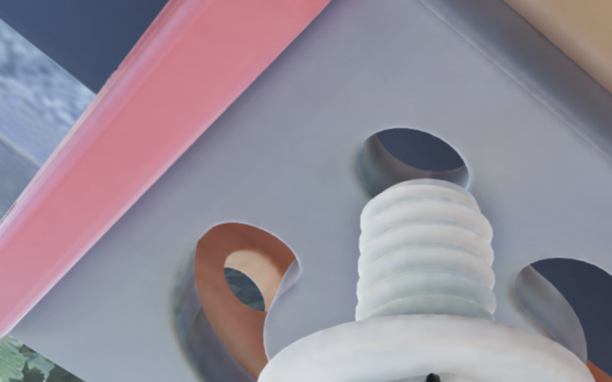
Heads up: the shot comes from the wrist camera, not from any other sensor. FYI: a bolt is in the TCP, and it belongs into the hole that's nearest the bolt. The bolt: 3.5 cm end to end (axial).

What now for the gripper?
Tilt the bolt's back end 15° to the left and 5° nearer to the camera, pivoting on its leading end. Shift the bolt 3 mm to the left and 10 mm further from the camera. Then slide it straight in.
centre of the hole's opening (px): (411, 174)
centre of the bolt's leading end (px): (422, 208)
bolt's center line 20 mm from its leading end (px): (421, 367)
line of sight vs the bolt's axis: 54°
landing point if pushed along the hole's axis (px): (449, 128)
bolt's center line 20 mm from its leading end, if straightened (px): (375, 348)
